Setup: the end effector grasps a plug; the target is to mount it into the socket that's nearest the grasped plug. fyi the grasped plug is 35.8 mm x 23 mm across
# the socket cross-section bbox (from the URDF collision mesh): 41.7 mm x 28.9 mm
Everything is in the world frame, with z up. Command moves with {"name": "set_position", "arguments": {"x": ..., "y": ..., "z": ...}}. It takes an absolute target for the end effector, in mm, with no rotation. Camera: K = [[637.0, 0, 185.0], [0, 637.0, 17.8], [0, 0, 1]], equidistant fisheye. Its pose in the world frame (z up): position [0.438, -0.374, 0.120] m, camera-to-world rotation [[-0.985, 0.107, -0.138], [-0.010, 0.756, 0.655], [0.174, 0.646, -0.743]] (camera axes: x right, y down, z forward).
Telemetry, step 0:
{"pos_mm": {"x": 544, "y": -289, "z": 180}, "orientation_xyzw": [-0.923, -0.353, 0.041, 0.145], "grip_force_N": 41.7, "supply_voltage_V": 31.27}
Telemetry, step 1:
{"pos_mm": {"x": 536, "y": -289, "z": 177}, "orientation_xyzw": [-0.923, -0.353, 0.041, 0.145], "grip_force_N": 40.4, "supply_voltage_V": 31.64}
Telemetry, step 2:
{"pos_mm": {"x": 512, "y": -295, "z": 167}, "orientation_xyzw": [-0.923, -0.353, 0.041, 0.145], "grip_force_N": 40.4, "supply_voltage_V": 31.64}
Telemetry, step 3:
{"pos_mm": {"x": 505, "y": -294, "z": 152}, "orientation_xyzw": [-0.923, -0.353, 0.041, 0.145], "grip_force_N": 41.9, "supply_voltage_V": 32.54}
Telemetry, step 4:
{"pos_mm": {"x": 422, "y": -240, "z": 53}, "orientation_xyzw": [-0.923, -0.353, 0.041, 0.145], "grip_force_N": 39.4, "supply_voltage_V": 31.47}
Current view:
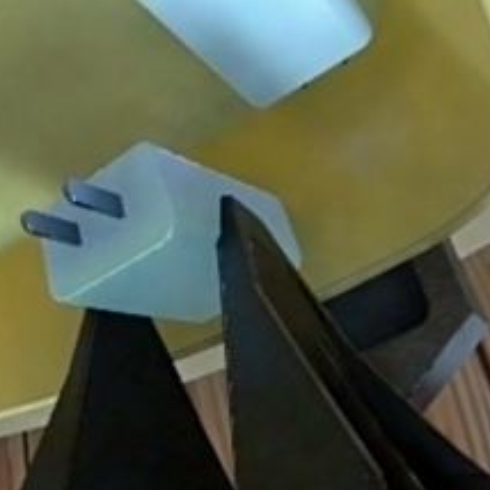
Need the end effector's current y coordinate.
-240

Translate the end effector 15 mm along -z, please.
{"name": "set_position", "arguments": {"x": 422, "y": -240, "z": 38}}

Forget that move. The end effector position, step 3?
{"x": 505, "y": -294, "z": 152}

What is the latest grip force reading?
39.4 N
